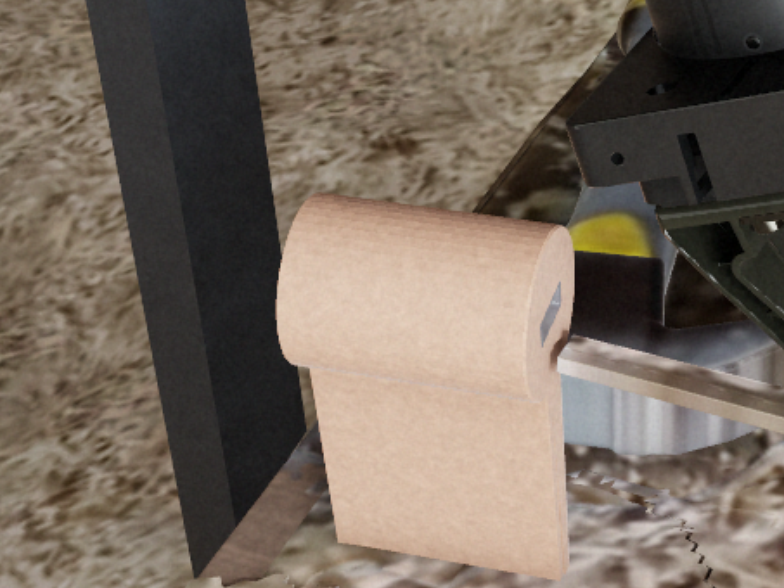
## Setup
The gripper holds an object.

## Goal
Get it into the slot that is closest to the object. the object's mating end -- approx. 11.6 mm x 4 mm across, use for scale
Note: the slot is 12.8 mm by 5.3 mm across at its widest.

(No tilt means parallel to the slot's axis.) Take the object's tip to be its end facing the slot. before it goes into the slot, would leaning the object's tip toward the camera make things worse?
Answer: no
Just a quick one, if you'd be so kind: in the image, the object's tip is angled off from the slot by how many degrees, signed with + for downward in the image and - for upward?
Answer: -6°
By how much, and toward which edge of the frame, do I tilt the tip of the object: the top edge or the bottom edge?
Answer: 6° toward the bottom edge
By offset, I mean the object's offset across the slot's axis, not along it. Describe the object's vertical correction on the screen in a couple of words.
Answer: Move it up
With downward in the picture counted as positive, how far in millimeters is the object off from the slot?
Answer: +7.7 mm
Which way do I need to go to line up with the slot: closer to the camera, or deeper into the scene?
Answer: Closer to the camera.
